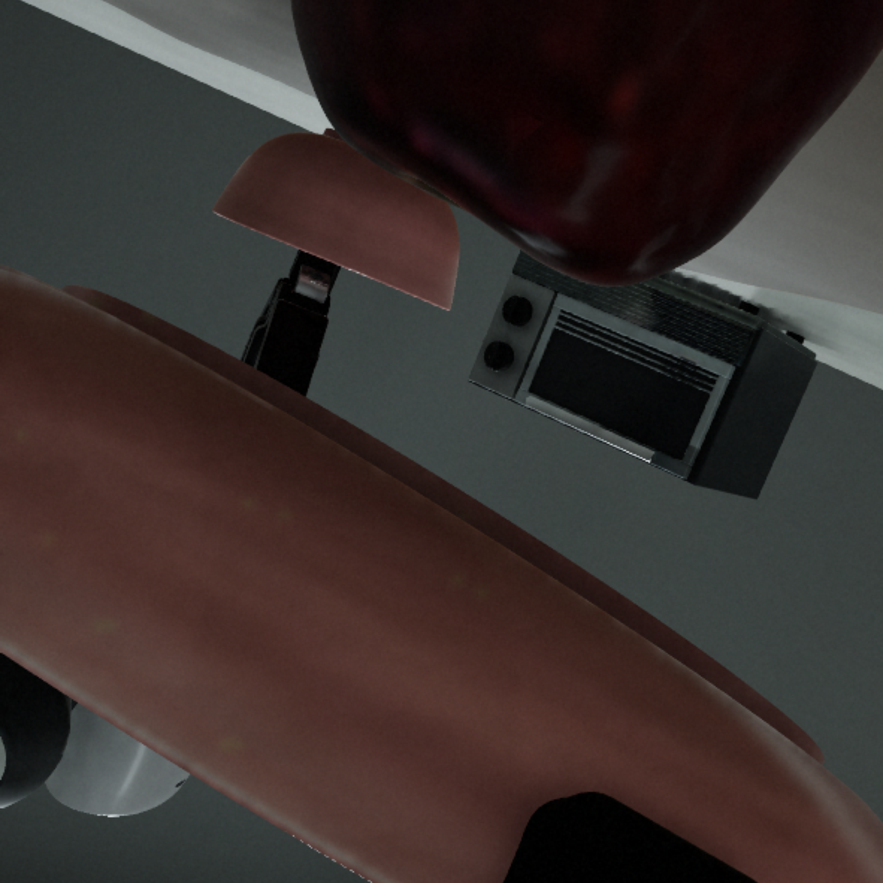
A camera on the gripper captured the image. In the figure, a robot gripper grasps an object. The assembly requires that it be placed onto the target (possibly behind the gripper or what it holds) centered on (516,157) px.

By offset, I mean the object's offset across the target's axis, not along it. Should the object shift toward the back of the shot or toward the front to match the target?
Toward the front
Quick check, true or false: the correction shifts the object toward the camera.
True
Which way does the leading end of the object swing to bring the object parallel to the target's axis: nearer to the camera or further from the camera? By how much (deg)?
Nearer, 14 degrees
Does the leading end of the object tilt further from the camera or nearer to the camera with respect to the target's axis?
Further
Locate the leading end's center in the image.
(449, 536)
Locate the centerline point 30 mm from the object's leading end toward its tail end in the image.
(336, 716)
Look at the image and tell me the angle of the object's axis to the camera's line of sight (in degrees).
85 degrees
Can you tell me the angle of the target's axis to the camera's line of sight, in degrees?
84 degrees
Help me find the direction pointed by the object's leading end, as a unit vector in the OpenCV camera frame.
[0.52, -0.84, 0.12]
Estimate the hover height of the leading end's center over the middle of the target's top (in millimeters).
50.8 mm
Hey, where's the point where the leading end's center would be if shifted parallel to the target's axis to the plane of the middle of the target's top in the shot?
(586, 202)
